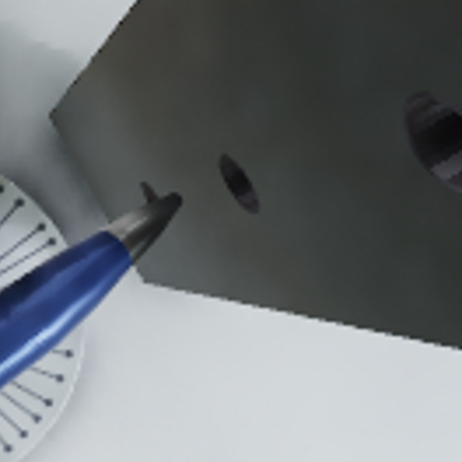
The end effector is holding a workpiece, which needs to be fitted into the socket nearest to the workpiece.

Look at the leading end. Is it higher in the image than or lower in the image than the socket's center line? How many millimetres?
3.0 mm higher
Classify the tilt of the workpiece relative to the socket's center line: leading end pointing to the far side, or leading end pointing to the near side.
Far side
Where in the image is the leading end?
(177, 198)
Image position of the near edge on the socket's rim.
(248, 180)
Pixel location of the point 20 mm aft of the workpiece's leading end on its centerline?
(90, 269)
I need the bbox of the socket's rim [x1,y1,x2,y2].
[221, 158, 257, 210]
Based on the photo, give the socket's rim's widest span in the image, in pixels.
60
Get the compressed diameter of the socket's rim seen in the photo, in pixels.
20
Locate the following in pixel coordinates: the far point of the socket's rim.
(230, 189)
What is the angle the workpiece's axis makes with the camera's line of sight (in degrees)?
55
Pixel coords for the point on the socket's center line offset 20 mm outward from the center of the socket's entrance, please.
(129, 247)
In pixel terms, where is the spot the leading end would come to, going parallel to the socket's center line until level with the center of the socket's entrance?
(227, 169)
